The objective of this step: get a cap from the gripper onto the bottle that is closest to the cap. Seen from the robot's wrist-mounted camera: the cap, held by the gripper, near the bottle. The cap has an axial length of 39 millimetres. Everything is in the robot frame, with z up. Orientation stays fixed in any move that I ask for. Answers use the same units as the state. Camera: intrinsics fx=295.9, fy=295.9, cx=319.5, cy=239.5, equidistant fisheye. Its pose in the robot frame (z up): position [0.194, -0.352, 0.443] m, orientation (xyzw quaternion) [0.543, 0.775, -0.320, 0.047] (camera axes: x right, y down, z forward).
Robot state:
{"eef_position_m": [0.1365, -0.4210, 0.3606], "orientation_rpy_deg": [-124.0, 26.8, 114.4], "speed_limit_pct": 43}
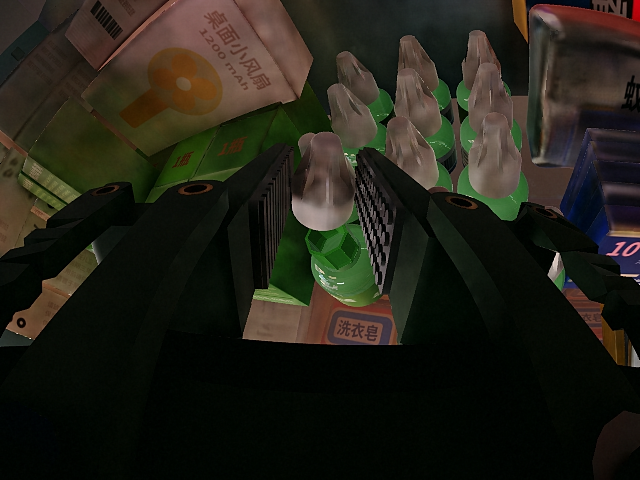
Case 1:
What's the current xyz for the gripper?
[0.1365, -0.4210, 0.3606]

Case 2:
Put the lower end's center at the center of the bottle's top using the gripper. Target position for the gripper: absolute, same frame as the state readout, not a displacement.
[0.1461, -0.4200, 0.3495]
